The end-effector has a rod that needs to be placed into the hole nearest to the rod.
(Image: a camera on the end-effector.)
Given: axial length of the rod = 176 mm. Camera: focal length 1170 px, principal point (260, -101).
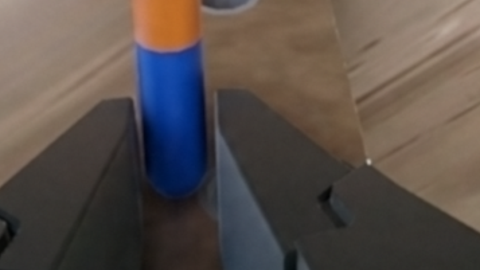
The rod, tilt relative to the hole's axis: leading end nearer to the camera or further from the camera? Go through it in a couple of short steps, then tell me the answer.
Leading end at (178, 191)
20 mm back along its center line: (170, 60)
If it were straight, that would be at (171, 68)
The difference has a component of 8.1 px further from the camera
At about 5.17 px/mm, that's 8.1 / 5.17 = 1.6 mm
Its back end leans asin(1.6 / 20) = 5° that way, so its leading end points nearer to the camera
Answer: nearer
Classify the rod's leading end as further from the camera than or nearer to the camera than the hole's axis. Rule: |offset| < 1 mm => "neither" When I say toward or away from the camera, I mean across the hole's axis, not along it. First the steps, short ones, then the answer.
Leading end at (178, 191), hole at (245, 191)
Gap along the axis ≈ 0.8 mm
Pushed straight in, it lands at (178, 195)
Its miss has a component of 0.9 px nearer to the camera
Scale that way ≈ 5.56 px/mm
Offset = 0.9 / 5.56 = 0.2 mm
Answer: neither
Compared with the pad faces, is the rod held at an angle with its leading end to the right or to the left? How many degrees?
0 degrees
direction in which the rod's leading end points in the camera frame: [0.02, 0.90, 0.44]
